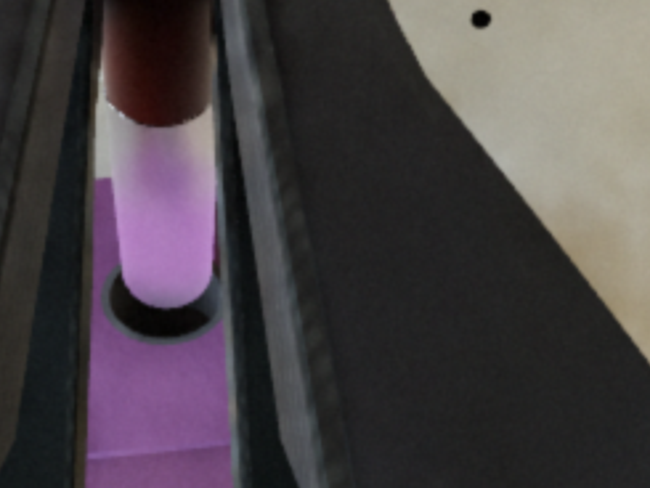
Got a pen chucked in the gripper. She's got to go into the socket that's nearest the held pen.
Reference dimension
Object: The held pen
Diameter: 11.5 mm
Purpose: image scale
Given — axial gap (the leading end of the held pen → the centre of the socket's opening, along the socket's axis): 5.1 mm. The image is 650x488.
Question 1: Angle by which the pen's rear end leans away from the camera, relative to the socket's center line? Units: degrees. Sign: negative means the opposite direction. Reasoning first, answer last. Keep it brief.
If it were straight, the pen would be seen about 42° from end-on
It's seen about 27° from end-on
Its rear end leans 42 - 27 = 15° nearer to the camera, so its leading end points further from the camera
Final answer: -15
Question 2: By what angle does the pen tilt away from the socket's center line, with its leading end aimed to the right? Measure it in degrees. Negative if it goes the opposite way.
0
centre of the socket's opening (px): [165, 294]
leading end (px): [167, 270]
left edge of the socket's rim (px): [109, 297]
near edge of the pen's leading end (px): [169, 310]
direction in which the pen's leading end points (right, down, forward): [0.02, 0.64, 0.77]
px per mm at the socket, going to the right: 7.6
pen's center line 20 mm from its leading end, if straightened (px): [161, 156]
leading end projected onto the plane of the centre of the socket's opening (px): [168, 295]
